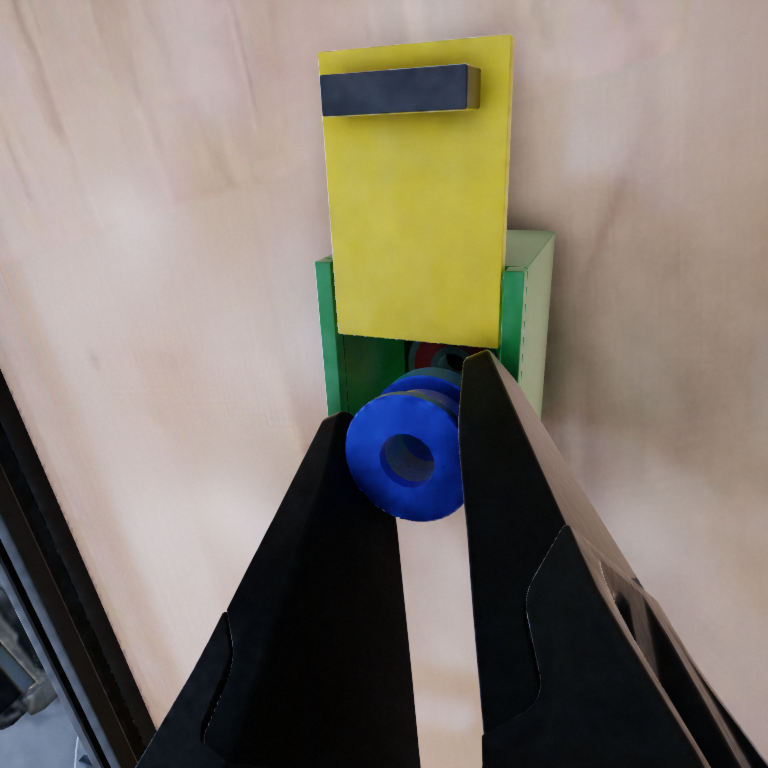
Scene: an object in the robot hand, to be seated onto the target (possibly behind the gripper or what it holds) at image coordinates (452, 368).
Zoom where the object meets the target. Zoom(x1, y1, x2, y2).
zoom(350, 280, 610, 540)
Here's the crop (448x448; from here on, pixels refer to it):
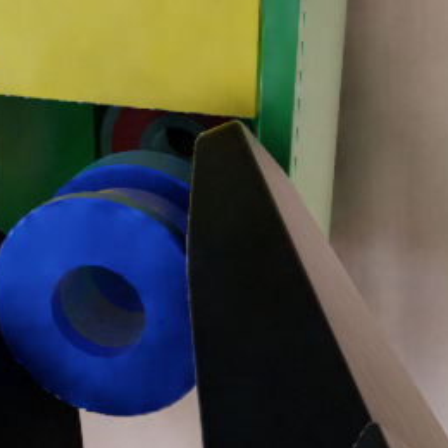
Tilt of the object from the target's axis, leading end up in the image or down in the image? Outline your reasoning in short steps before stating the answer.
Leading end at (150, 250)
10 mm back along its center line: (114, 292)
If it were straight, that would be at (116, 301)
The difference has a component of 8.0 px up in the image
At about 9.91 px/mm, that's 8.0 / 9.91 = 0.8 mm
Its rear end leans asin(0.8 / 10) = 5° that way, so its leading end points down in the image
Final answer: Down
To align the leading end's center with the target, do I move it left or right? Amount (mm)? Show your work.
Leading end at (150, 250), target at (176, 151)
Gap along the axis ≈ 22.8 mm
Pushed straight on, it lands at (209, 161)
Its miss has a component of 33.9 px right
Scale that way ≈ 8.57 px/mm
Offset = 33.9 / 8.57 = 4.0 mm
Final answer: Left, 4.0 mm
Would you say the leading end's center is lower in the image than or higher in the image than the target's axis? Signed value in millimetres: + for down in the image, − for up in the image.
0.5
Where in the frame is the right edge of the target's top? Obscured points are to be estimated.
(258, 164)
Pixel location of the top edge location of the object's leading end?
(157, 150)
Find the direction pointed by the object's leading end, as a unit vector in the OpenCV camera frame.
[0.39, -0.31, 0.87]
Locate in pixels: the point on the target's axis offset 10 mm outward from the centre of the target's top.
(150, 185)
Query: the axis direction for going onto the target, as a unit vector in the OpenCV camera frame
[0.37, -0.39, 0.84]
